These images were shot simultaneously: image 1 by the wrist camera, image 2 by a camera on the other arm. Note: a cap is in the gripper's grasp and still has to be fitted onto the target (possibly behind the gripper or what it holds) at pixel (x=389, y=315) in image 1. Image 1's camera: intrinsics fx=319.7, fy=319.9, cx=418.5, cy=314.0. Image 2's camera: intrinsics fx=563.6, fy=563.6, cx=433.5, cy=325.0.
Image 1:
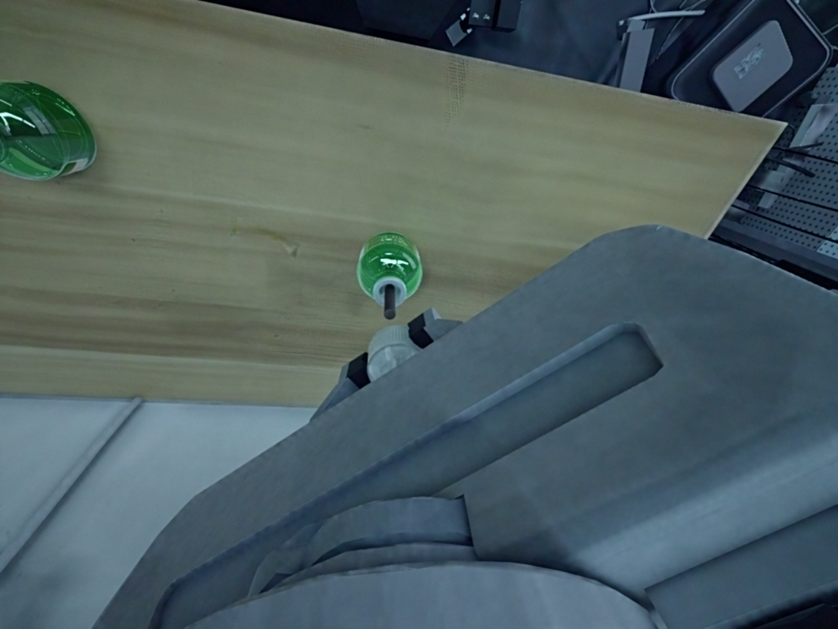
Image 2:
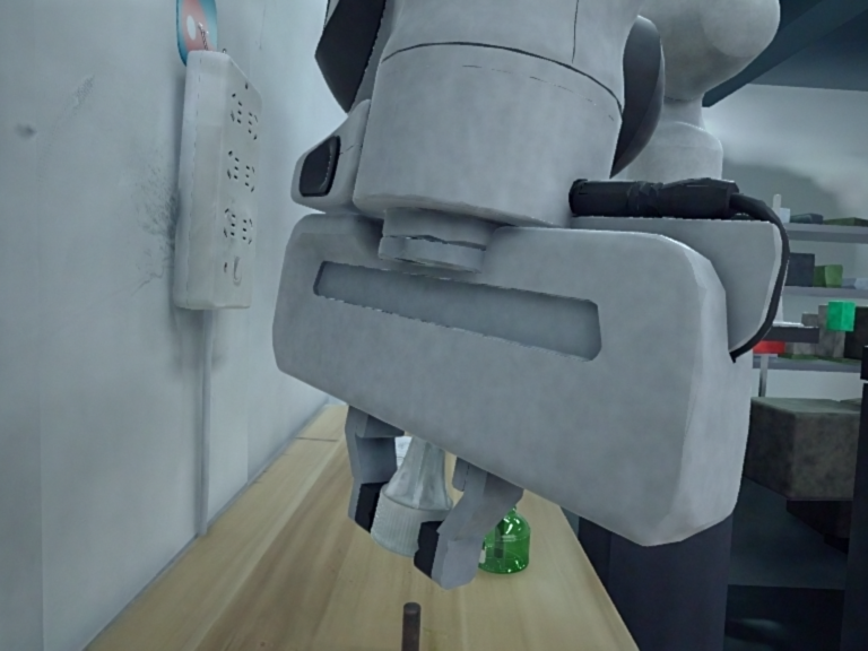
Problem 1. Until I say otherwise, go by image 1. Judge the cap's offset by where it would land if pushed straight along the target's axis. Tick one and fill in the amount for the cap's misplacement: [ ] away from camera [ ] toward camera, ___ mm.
Away from camera, 2.9 mm
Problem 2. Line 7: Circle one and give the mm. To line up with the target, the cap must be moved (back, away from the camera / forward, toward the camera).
Forward, toward the camera, 2.9 mm
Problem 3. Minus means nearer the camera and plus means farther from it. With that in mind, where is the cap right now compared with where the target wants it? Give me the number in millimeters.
+2.9 mm
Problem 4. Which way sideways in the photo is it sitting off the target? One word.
right
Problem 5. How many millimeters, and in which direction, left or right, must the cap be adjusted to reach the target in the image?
3.7 mm, left
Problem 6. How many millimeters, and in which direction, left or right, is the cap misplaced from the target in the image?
3.7 mm, right
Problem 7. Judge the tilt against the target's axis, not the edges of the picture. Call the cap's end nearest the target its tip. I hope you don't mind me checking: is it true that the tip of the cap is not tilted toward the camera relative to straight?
Yes
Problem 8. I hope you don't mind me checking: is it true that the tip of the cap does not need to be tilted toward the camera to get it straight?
No
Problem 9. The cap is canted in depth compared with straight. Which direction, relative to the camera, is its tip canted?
Away from the camera
